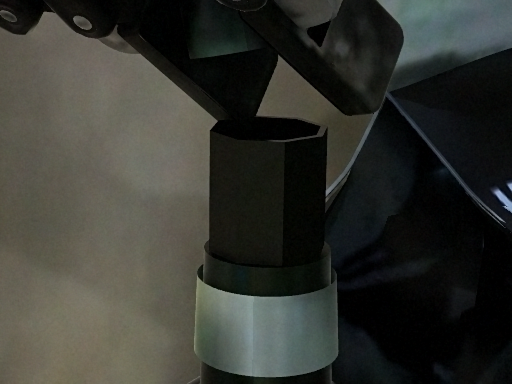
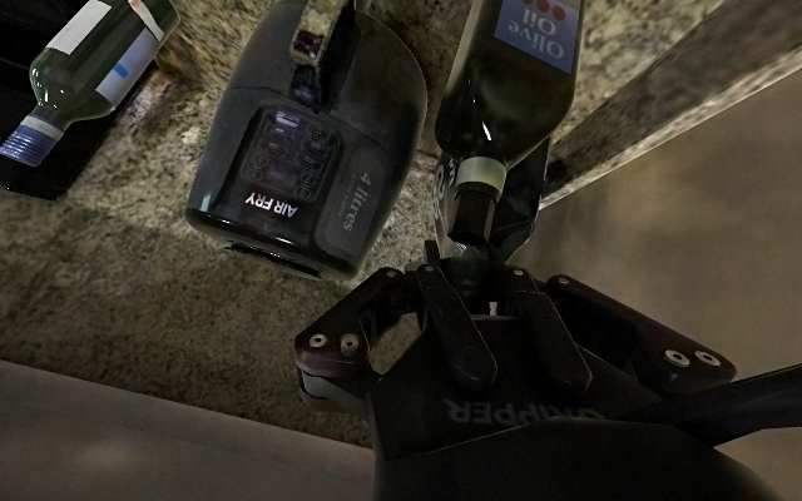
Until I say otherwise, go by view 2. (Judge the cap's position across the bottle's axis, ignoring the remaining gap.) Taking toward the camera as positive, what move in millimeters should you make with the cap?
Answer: -3 mm

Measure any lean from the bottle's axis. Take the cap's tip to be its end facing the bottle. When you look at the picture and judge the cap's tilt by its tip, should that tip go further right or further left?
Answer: The tip should go further right.
